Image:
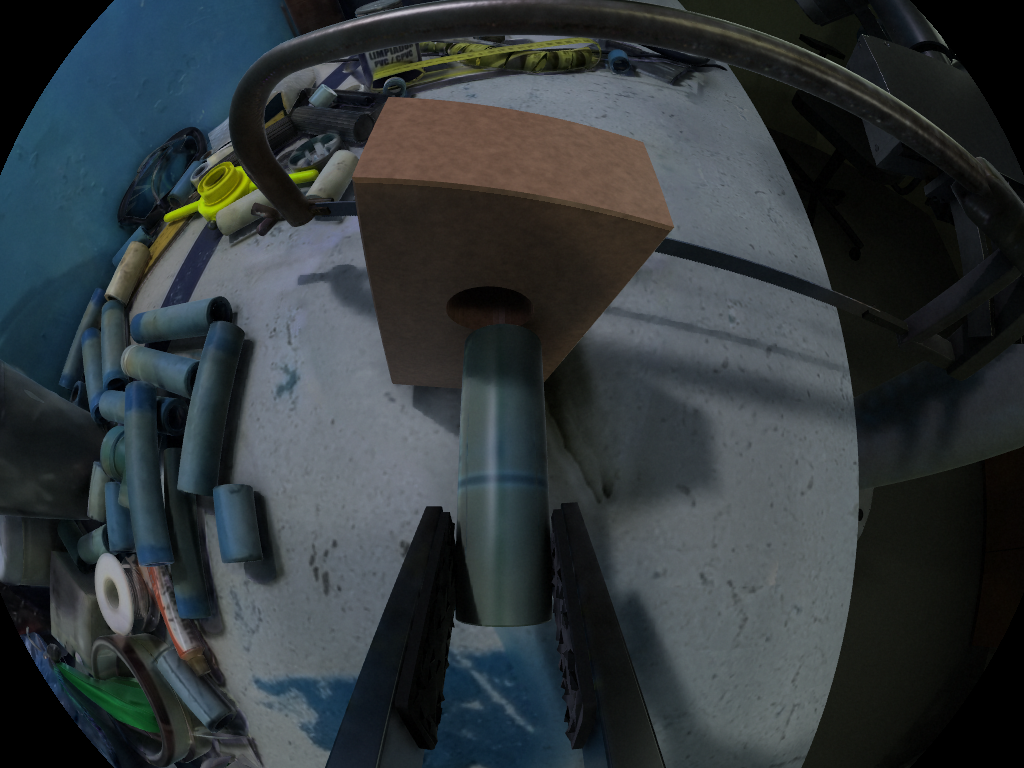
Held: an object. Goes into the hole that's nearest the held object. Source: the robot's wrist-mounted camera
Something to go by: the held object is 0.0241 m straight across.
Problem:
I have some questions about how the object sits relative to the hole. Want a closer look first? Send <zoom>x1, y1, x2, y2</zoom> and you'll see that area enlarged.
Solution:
<zoom>320, 160, 760, 600</zoom>
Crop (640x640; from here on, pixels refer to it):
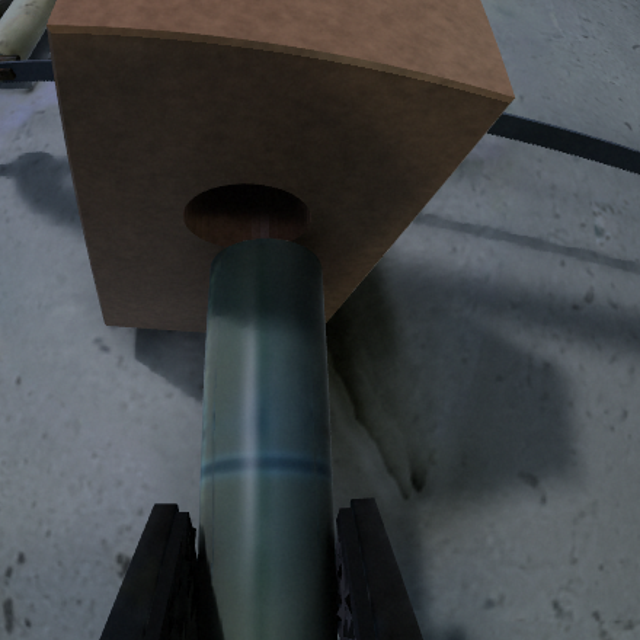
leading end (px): (266, 270)
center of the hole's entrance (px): (247, 219)
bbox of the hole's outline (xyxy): [183, 183, 310, 249]
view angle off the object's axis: 57 degrees
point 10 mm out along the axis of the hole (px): (245, 265)
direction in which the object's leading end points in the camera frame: [-0.01, -0.89, 0.46]
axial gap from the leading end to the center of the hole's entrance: 4.4 mm
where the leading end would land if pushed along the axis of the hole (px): (266, 252)
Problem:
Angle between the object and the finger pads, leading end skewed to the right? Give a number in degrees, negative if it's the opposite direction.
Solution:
1
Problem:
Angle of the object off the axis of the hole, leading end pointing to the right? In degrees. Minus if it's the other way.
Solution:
0
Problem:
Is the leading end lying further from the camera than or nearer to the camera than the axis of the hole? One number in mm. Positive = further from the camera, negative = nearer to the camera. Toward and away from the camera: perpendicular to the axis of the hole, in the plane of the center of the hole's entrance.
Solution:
13.9
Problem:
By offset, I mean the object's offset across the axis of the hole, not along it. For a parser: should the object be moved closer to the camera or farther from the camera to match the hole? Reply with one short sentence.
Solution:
It should be moved closer to the camera.
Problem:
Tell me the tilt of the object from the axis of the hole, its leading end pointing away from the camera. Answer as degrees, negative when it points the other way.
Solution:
8
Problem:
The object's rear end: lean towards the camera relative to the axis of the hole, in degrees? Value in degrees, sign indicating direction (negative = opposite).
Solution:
8
